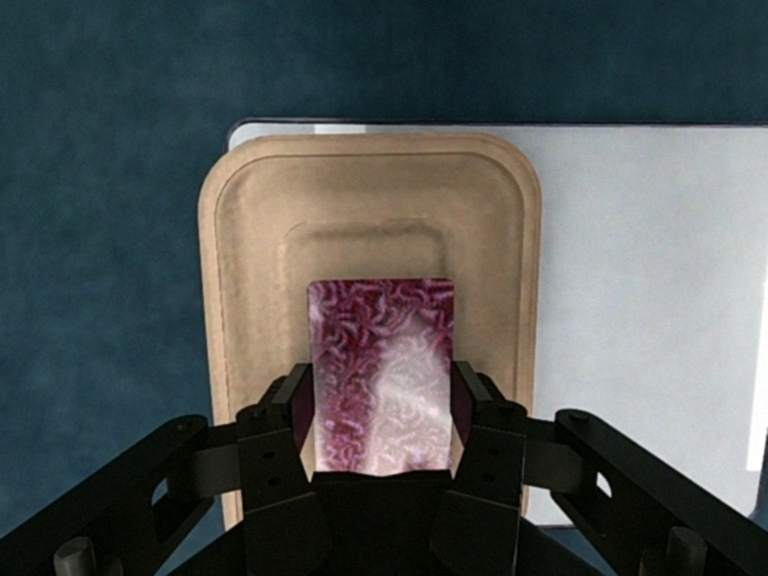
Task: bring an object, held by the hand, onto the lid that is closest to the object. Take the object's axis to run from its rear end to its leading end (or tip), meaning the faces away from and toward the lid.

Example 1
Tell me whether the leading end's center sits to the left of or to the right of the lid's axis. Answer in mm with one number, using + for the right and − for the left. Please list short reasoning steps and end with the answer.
Leading end at [385, 384], lid at [371, 378]
Gap along the axis ≈ 3.8 mm
Pushed straight on, it lands at [385, 380]
Its miss has a component of 14.7 px to the right
Scale that way ≈ 2.38 px/mm
Offset = 14.7 / 2.38 = 6.2 mm
=> 6.2
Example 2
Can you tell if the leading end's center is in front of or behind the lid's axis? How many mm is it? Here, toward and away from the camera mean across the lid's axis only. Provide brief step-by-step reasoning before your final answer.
Leading end at [385, 384], lid at [371, 378]
Gap along the axis ≈ 3.8 mm
Pushed straight on, it lands at [385, 380]
Its miss has a component of 1.9 px away from the viewer
Scale that way ≈ 2.27 px/mm
Offset = 1.9 / 2.27 = 0.8 mm
=> behind, 0.8 mm
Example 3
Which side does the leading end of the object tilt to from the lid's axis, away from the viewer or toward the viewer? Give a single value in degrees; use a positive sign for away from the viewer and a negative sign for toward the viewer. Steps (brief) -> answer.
If it were straight, the object would be seen about 23° from end-on
It's seen about 25° from end-on
Its rear end leans 25 - 23 = 2° away from the viewer, so its leading end points toward the viewer
=> -2
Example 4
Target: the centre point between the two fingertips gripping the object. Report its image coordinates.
[382, 387]
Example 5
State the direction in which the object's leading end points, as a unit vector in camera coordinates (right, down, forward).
[-0.01, -0.18, 0.98]
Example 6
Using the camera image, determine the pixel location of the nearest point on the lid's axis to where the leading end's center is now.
[370, 382]
